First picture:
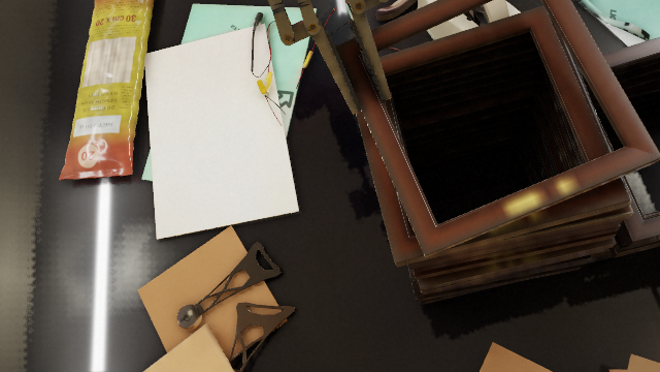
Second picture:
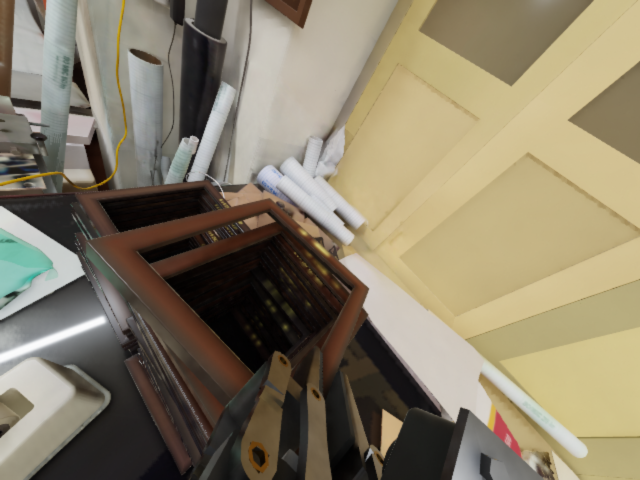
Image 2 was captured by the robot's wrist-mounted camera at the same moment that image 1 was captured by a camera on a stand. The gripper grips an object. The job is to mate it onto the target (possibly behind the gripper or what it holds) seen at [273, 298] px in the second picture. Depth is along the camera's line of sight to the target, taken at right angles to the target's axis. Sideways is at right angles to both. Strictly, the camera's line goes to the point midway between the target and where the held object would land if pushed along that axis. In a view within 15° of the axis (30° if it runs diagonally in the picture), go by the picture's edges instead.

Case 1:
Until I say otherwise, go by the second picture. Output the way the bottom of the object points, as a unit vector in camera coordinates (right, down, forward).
[-0.54, 0.67, 0.51]
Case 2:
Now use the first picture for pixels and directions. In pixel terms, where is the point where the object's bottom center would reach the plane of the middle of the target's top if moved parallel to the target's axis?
(484, 118)
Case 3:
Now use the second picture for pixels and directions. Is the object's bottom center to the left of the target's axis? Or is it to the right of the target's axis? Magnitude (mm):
11.5 mm left
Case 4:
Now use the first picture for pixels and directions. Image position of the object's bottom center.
(485, 104)
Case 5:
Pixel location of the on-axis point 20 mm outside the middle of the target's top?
(473, 116)
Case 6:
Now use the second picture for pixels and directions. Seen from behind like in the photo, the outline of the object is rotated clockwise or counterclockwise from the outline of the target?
counterclockwise
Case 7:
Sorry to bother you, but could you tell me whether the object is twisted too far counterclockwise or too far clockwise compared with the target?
Counterclockwise
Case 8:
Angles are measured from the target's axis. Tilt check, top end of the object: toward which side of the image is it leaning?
Right
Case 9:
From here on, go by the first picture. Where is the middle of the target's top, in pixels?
(473, 127)
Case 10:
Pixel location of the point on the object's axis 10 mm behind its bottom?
(486, 100)
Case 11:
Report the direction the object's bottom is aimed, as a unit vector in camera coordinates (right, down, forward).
[0.18, 0.22, 0.96]
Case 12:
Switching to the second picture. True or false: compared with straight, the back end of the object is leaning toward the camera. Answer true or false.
false
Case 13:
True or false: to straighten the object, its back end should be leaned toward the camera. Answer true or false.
true
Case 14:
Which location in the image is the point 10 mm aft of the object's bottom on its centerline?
(275, 275)
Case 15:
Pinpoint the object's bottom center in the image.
(271, 282)
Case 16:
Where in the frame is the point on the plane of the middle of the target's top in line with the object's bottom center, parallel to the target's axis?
(263, 293)
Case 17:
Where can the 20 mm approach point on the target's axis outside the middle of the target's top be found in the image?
(280, 289)
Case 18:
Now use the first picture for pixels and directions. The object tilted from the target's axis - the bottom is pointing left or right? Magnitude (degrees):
3° left
